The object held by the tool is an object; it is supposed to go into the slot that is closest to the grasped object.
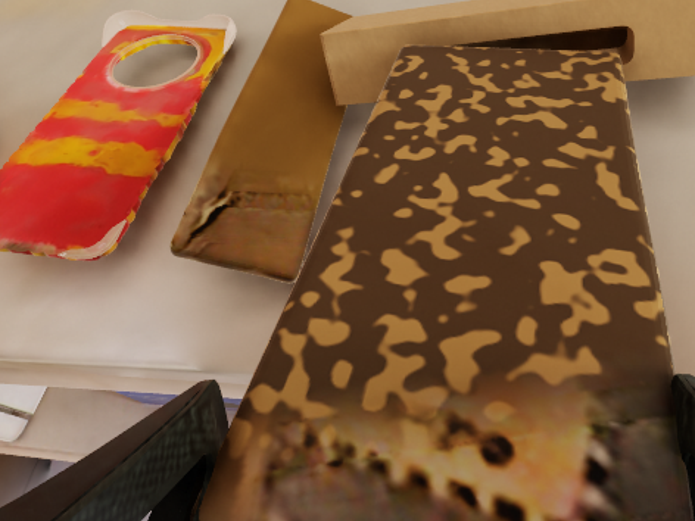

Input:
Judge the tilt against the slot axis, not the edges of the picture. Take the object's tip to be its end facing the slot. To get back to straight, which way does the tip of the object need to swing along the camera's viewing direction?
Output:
Away from the camera
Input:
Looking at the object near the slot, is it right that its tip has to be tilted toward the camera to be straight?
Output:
No
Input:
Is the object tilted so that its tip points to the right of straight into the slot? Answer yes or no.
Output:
no
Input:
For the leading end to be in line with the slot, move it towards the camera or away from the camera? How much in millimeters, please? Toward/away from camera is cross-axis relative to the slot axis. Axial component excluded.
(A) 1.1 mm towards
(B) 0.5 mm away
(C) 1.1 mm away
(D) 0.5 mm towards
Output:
A
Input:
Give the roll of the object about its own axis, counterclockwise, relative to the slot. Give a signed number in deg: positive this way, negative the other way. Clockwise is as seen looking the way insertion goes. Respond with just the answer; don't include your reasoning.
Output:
-9
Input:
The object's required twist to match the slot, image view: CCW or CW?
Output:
CCW
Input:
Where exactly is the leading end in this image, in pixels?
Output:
(506, 59)
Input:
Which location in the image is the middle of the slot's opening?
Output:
(517, 56)
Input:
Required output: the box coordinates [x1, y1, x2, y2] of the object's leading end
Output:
[402, 42, 620, 77]
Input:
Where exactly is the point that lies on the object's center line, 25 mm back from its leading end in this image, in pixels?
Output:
(499, 98)
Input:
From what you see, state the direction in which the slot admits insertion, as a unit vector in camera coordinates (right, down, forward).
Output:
[0.27, -0.44, 0.86]
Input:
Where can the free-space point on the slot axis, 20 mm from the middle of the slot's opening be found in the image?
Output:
(512, 71)
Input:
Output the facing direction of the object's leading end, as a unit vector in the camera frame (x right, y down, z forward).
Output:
[0.22, -0.66, 0.72]
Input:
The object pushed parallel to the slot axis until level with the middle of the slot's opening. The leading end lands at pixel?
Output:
(507, 56)
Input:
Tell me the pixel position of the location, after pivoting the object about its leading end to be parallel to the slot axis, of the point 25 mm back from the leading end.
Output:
(497, 79)
